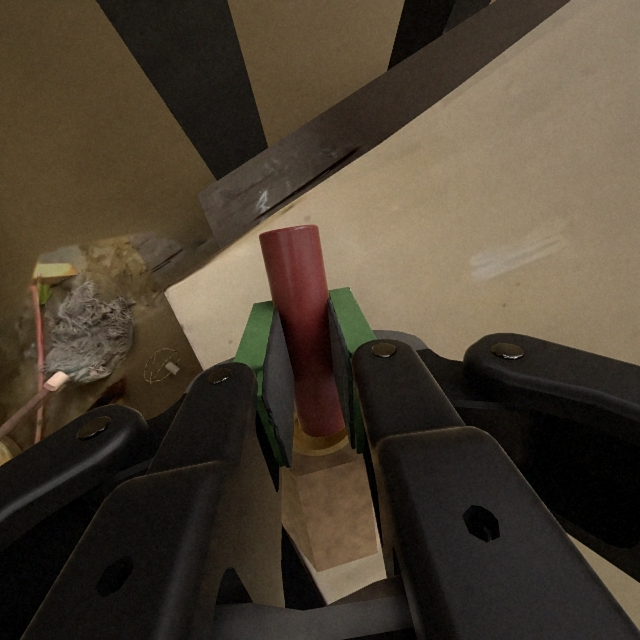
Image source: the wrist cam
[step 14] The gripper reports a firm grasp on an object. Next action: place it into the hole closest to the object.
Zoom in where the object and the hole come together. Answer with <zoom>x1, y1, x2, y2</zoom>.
<zoom>200, 230, 480, 510</zoom>
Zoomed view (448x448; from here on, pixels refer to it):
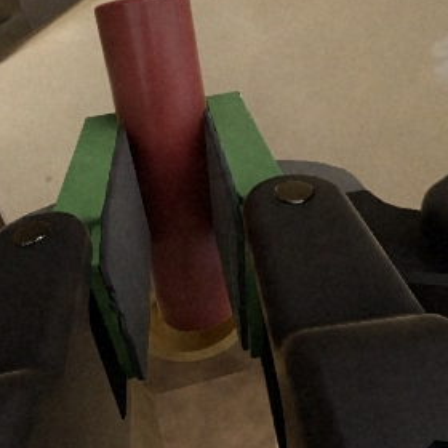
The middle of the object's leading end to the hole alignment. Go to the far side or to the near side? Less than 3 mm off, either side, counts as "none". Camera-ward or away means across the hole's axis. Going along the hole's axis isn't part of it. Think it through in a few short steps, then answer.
Leading end at [198, 306], hole at [192, 314]
Gap along the axis ≈ 2.0 mm
Pushed straight in, it lands at [199, 313]
Its miss has a component of 0.9 px to the near side
Scale that way ≈ 3.05 px/mm
Offset = 0.9 / 3.05 = 0.3 mm
Answer: none
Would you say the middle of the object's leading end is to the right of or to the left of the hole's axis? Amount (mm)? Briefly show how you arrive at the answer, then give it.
Leading end at [198, 306], hole at [192, 314]
Gap along the axis ≈ 2.0 mm
Pushed straight in, it lands at [199, 313]
Its miss has a component of 7.1 px right
Scale that way ≈ 4.46 px/mm
Offset = 7.1 / 4.46 = 1.6 mm
Answer: 1.6 mm right
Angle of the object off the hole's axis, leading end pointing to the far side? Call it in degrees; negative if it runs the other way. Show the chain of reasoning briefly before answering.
If it were straight, the object would be seen about 51° from end-on
It's seen about 54° from end-on
Its back end leans 54 - 51 = 3° to the far side, so its leading end points to the near side
Answer: -3
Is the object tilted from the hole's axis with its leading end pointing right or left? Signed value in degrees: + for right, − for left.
0
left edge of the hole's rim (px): [144, 323]
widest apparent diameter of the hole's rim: 98 px
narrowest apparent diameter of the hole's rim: 67 px
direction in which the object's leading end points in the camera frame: [0.16, 0.95, 0.27]
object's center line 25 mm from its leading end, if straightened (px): [180, 206]
